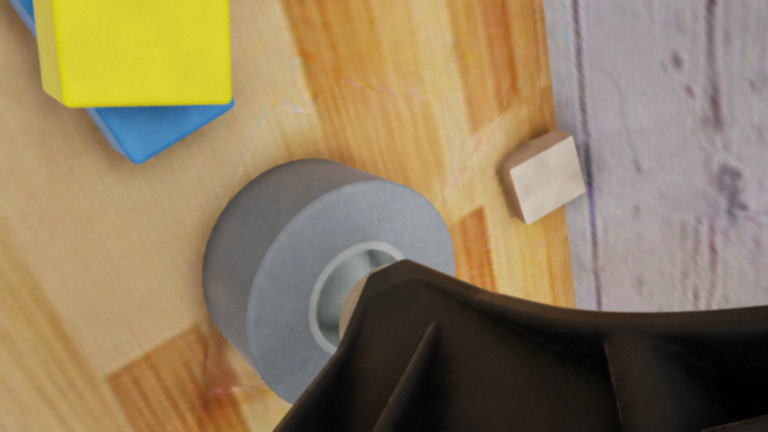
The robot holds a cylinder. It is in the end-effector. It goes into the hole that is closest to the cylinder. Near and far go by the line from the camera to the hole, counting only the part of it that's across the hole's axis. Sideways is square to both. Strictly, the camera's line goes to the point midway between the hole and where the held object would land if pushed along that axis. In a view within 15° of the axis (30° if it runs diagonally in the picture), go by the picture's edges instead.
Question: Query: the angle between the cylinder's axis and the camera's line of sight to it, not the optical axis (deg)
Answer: 35 degrees
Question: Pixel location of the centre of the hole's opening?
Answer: (363, 300)
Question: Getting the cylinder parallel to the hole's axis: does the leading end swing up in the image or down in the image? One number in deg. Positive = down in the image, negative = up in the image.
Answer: -1
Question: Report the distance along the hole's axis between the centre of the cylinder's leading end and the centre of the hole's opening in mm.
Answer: 21.0 mm
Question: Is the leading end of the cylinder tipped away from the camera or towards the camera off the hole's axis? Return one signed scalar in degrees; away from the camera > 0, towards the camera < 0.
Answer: 9
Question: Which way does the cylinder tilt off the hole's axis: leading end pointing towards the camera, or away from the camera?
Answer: away
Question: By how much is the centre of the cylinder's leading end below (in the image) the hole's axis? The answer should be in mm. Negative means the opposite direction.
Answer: 0.0
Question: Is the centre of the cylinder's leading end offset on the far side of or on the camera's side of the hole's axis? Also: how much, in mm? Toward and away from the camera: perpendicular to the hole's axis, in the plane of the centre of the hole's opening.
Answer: camera's side, 6.3 mm
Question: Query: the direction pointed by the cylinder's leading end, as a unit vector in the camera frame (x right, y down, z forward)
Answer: [-0.48, -0.15, 0.87]
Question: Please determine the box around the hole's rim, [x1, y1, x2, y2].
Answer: [316, 249, 406, 350]
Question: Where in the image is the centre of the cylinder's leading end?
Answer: (390, 318)
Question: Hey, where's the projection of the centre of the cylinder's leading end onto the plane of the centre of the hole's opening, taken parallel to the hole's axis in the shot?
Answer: (350, 291)
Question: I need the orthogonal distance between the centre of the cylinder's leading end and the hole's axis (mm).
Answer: 6.3 mm
